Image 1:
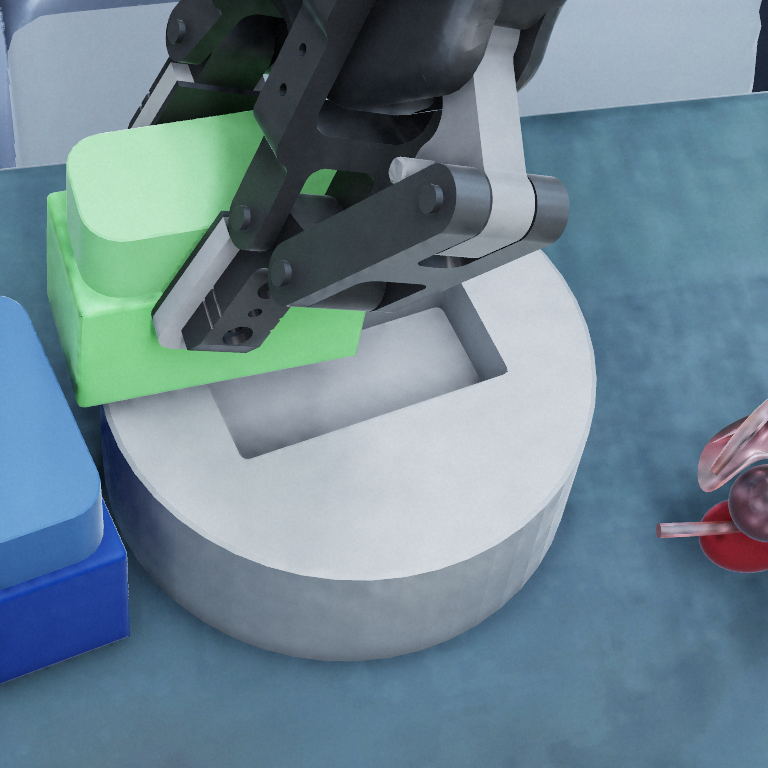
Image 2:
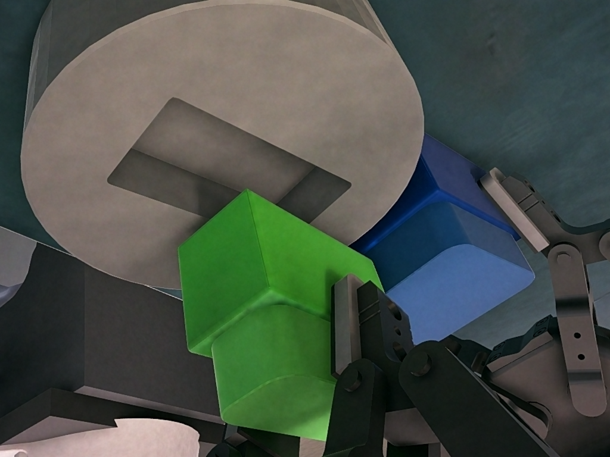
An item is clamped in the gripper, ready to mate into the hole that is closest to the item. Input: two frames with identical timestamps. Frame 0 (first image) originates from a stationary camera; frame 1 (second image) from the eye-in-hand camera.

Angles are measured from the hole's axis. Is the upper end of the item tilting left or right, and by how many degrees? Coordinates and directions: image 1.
Right, 3 degrees
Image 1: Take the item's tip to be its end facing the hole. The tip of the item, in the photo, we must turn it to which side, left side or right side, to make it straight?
right
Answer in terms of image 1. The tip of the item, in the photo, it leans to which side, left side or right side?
left
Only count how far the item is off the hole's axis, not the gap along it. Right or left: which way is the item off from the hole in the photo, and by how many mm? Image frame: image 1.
Left, 34.0 mm
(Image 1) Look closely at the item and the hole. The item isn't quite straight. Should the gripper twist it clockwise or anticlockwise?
anticlockwise
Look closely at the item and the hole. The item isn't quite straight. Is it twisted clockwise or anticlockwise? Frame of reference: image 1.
clockwise
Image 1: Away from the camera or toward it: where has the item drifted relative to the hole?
Away from it
